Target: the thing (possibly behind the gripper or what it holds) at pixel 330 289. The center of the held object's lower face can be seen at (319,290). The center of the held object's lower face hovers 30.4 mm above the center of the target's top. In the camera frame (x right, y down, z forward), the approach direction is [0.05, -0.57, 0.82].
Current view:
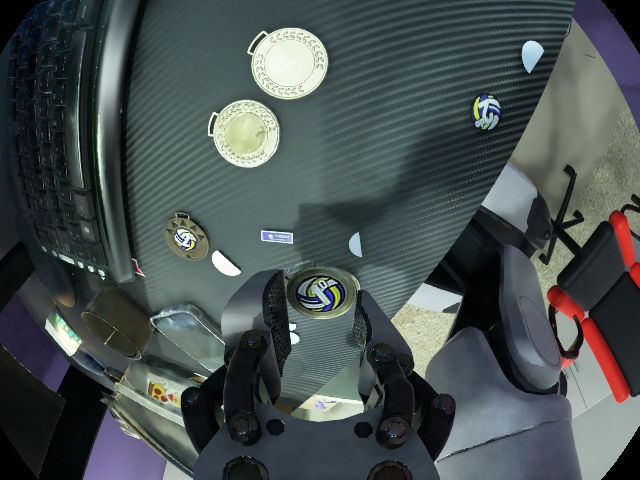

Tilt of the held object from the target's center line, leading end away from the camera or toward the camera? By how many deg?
Away, 5°
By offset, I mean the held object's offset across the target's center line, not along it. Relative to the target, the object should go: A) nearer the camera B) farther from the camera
B
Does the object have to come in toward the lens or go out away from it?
out
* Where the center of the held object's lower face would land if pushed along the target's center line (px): (321,256)
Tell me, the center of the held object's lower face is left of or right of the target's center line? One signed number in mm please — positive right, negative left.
-7.2
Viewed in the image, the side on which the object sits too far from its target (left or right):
Left
